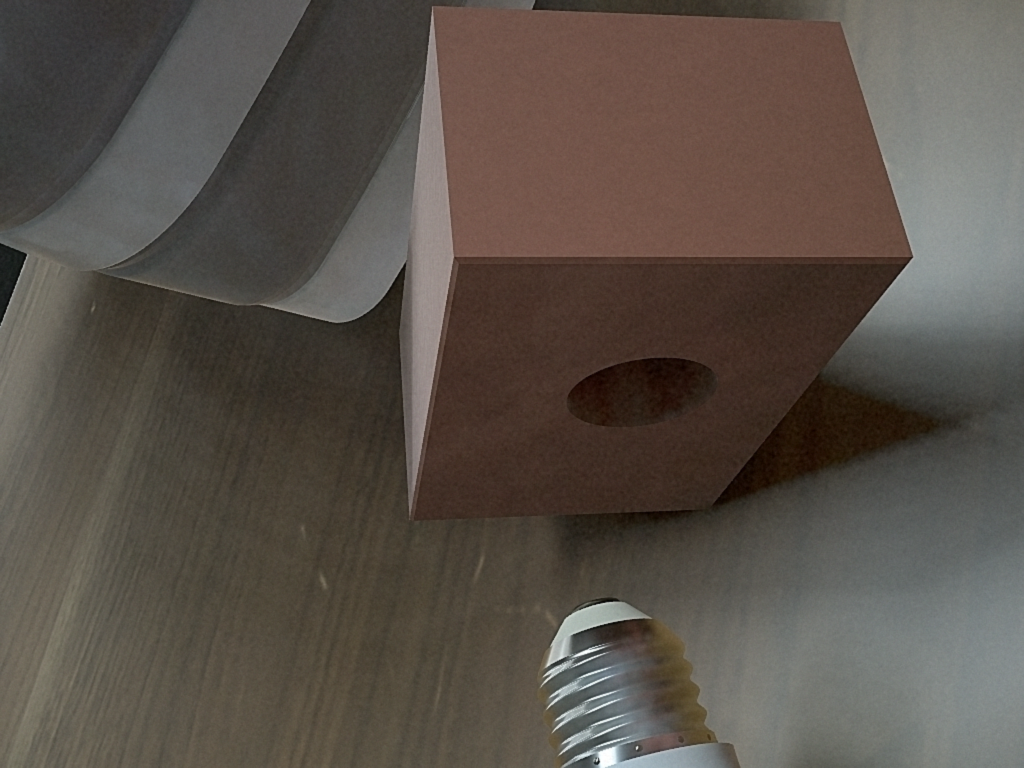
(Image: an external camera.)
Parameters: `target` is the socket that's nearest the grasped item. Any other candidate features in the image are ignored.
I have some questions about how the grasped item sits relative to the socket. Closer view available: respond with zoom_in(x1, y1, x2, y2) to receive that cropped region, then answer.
zoom_in(250, 158, 860, 768)
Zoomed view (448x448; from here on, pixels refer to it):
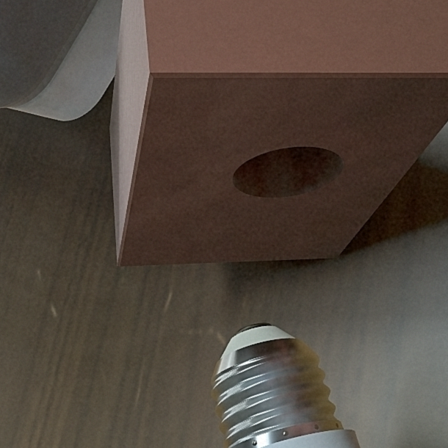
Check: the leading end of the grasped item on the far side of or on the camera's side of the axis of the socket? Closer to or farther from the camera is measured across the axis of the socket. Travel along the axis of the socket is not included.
far side
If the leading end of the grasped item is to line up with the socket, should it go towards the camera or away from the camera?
towards
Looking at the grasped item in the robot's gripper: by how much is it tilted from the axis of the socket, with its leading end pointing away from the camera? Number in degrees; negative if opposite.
1
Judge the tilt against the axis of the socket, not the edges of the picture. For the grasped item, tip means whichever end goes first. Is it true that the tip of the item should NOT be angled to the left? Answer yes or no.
yes
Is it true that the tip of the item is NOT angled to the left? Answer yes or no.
no
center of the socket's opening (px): [287, 173]
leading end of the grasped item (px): [252, 326]
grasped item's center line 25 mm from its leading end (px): [282, 438]
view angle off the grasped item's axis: 74°
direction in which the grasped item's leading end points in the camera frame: [-0.23, -0.85, 0.47]
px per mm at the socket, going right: 4.2
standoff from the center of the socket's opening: 33.6 mm
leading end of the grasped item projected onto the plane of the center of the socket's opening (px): [234, 193]
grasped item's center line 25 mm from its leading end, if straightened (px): [267, 441]
